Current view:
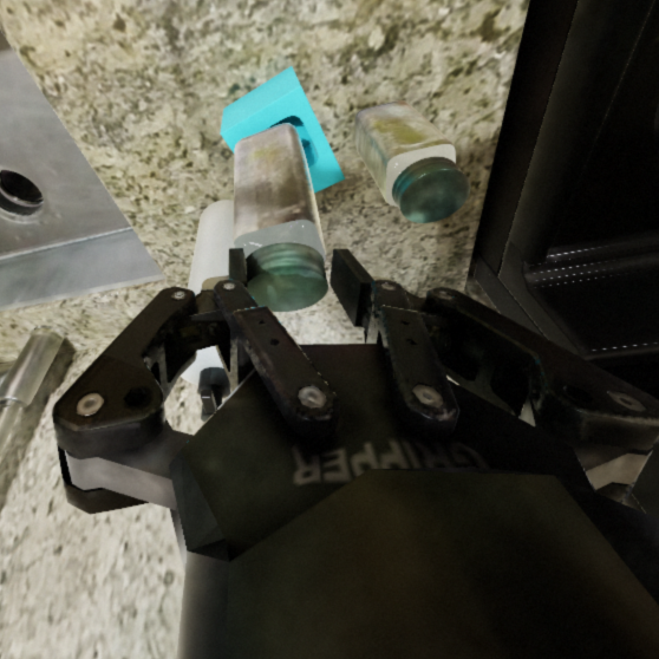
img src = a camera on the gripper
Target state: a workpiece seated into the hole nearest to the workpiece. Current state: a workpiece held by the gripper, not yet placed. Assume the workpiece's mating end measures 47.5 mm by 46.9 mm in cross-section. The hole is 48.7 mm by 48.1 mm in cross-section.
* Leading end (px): [271, 154]
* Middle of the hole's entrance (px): [282, 152]
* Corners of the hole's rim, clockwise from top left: [240, 143], [297, 110], [322, 160], [269, 187]
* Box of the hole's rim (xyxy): [240, 110, 322, 187]
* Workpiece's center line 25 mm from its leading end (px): [274, 176]
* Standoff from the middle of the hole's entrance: 16.6 mm
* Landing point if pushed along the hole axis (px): [270, 144]
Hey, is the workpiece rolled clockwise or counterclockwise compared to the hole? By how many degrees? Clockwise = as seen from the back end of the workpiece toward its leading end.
Clockwise, 9°
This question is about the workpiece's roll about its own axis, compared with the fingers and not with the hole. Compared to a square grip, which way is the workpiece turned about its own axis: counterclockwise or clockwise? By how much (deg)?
Counterclockwise, 24°
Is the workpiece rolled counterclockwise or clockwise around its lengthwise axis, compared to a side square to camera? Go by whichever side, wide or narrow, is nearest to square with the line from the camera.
Counterclockwise
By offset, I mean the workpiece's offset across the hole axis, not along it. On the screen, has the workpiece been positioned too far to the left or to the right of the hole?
It has been positioned too far to the left.
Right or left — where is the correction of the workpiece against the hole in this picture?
Right
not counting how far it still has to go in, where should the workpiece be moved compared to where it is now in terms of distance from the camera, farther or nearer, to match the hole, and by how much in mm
farther, 8.7 mm
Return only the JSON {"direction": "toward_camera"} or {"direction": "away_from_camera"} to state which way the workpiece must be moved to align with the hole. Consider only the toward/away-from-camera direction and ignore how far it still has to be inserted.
{"direction": "away_from_camera"}
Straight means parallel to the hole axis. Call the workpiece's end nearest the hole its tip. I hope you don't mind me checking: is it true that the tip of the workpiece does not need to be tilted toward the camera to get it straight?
Yes
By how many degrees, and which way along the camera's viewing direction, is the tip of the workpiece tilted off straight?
9° toward the camera
